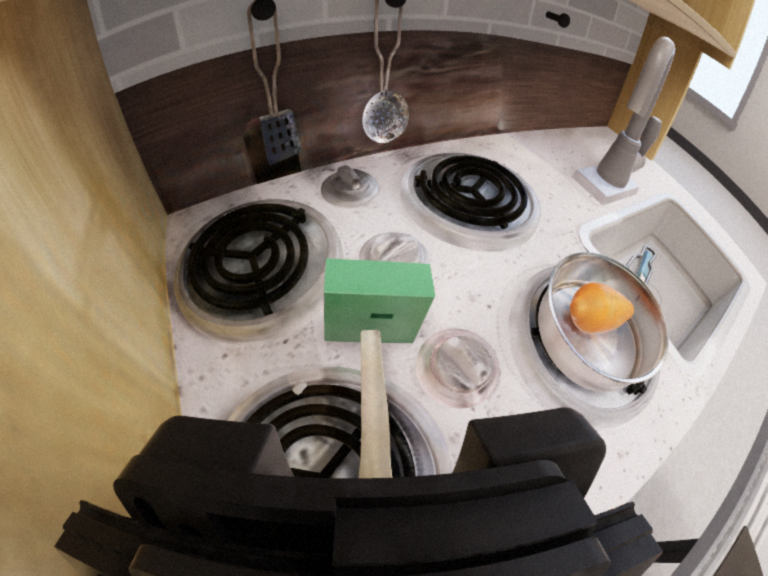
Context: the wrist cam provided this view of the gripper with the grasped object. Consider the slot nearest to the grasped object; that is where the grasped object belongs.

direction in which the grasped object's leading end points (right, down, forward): [-0.04, -0.80, 0.60]
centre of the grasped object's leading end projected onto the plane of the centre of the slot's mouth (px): [369, 315]

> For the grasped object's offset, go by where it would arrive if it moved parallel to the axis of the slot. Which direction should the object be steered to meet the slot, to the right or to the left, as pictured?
It should be steered to the right.

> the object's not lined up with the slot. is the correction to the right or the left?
to the right
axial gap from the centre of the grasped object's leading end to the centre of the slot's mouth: 9.8 mm
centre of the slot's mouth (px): [381, 316]
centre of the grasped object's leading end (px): [370, 331]
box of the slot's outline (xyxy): [370, 313, 393, 318]

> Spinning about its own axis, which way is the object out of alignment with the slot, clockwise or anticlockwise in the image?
It's out anticlockwise.
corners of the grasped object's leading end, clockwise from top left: [360, 330], [379, 329], [380, 332], [361, 333]

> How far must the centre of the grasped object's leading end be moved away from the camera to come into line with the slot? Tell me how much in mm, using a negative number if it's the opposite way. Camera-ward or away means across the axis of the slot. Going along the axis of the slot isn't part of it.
0.8
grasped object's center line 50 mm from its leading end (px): [372, 423]

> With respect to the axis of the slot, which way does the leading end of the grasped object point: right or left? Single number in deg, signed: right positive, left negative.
0.8
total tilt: 1.1°
